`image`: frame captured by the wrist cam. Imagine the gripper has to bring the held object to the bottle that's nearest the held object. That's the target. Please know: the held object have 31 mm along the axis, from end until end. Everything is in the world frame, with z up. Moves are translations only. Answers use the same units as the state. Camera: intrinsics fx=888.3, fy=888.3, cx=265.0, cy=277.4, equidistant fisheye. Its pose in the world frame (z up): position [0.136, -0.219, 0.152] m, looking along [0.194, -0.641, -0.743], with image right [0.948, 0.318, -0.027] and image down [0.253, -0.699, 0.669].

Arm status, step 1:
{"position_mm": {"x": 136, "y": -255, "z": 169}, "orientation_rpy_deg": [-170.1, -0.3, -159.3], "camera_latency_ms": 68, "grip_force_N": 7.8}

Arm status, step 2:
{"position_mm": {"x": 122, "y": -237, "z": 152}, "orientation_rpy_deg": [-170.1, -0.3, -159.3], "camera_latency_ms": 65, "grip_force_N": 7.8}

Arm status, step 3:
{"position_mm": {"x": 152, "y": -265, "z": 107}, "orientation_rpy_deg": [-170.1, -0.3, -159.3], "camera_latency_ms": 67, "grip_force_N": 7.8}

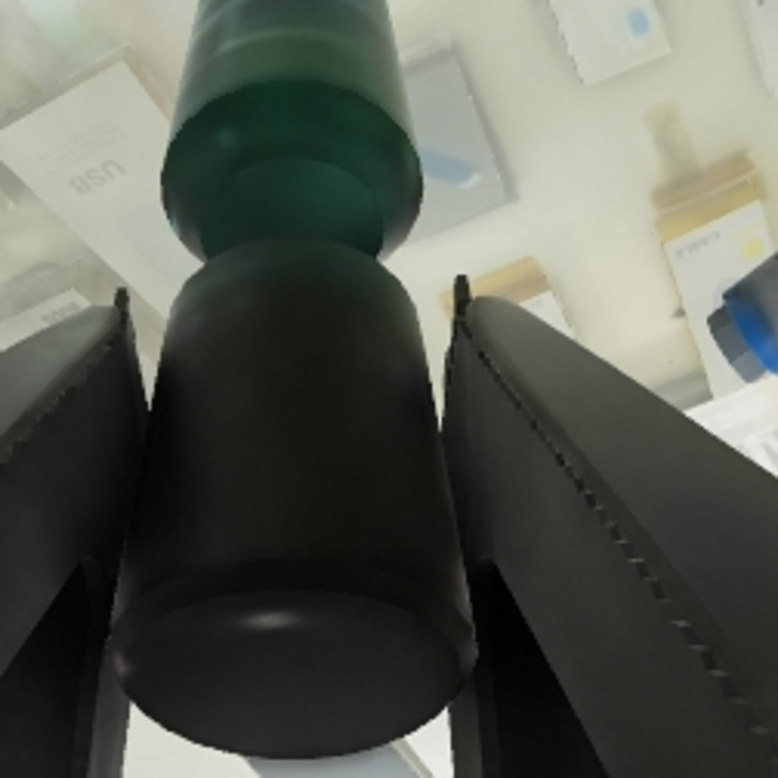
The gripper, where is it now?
{"x": 152, "y": -265, "z": 107}
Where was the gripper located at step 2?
{"x": 122, "y": -237, "z": 152}
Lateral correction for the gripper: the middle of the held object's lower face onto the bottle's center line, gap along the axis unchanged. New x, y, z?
{"x": 153, "y": -270, "z": 107}
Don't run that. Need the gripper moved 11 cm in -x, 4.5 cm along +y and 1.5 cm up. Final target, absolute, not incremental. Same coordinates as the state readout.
{"x": 42, "y": -220, "z": 122}
